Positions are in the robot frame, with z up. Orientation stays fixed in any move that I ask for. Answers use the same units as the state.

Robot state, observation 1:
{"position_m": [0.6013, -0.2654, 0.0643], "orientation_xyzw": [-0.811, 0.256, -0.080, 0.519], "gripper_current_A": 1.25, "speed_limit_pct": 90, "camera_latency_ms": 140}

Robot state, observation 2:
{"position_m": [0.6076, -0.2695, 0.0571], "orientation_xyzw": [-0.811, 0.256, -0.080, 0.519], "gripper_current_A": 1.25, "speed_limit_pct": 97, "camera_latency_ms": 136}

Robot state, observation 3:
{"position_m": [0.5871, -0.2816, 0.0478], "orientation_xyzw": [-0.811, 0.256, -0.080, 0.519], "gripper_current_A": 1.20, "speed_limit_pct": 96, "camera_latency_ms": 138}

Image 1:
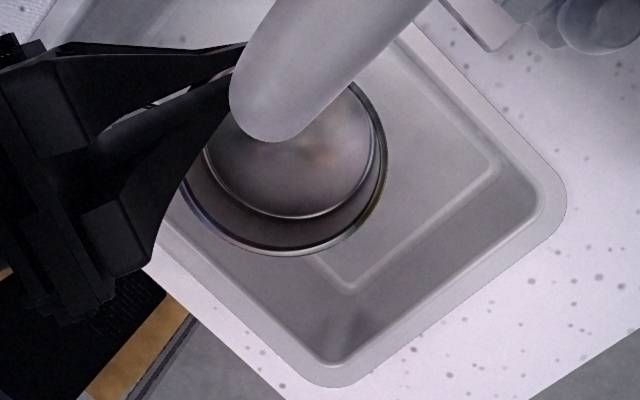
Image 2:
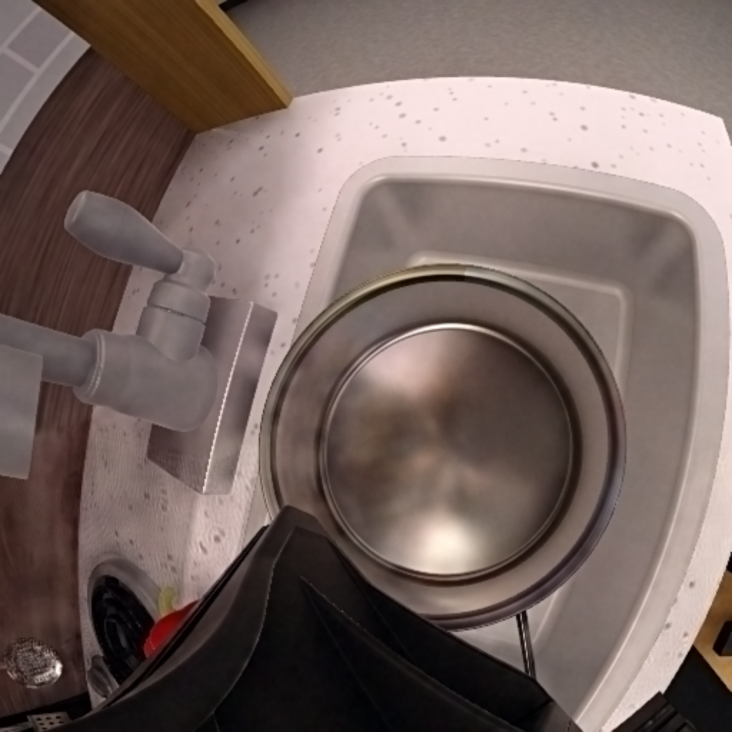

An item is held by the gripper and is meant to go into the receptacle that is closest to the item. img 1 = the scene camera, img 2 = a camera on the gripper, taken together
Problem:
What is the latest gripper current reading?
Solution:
1.20 A

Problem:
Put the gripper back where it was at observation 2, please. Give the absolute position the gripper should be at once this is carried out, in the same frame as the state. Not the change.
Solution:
[0.6076, -0.2695, 0.0571]
